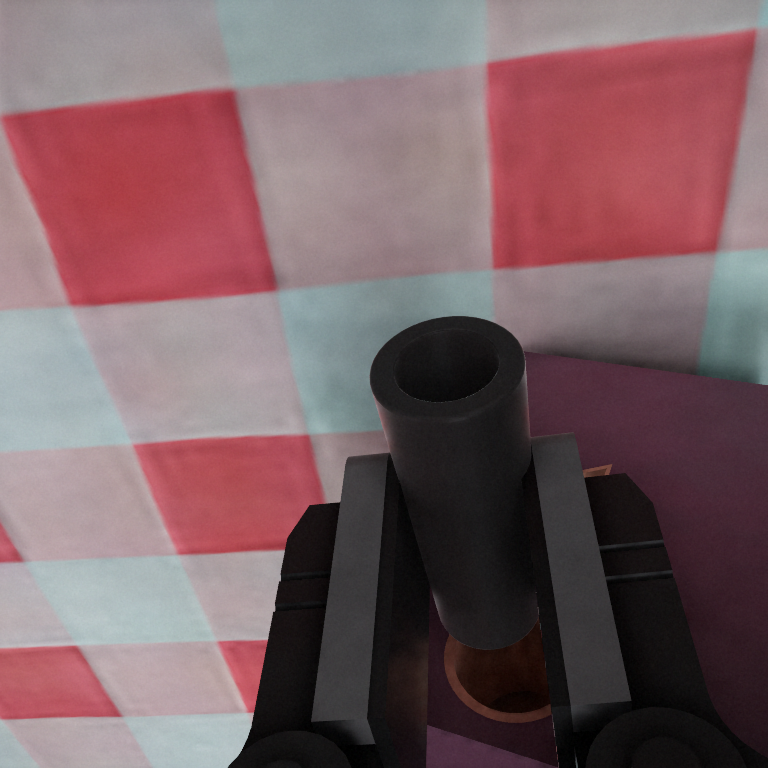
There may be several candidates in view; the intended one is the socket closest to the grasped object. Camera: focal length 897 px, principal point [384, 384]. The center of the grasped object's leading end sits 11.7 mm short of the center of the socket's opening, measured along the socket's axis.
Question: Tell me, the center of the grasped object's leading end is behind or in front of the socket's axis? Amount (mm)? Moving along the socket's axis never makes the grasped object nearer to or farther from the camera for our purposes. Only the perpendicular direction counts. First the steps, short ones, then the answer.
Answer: Leading end at [489, 606], socket at [514, 655]
Gap along the axis ≈ 11.7 mm
Pushed straight in, it lands at [496, 653]
Its miss has a component of 4.4 px away from the viewer
Scale that way ≈ 6.22 px/mm
Offset = 4.4 / 6.22 = 0.7 mm
Final answer: behind, 0.7 mm
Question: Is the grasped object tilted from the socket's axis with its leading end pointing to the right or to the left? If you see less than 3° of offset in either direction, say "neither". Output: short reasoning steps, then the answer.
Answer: Leading end at [489, 606]
30 mm back along its center line: [463, 458]
If it were straight, that would be at [465, 456]
The difference has a component of 3.1 px to the left
At about 8.79 px/mm, that's 3.1 / 8.79 = 0.4 mm
Its tail end leans asin(0.4 / 30) = 1° that way, so its leading end points to the right
Final answer: neither
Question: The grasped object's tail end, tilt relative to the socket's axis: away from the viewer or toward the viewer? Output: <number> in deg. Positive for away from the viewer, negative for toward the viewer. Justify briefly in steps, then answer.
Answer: If it were straight, the grasped object would be seen about 34° from end-on
It's seen about 33° from end-on
Its tail end leans 34 - 33 = 1° toward the viewer, so its leading end points away from the viewer
Final answer: -1
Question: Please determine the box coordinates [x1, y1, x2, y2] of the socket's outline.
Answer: [453, 603, 576, 712]
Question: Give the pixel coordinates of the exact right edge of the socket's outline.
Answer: [575, 648]
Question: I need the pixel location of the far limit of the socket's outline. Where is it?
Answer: [506, 603]
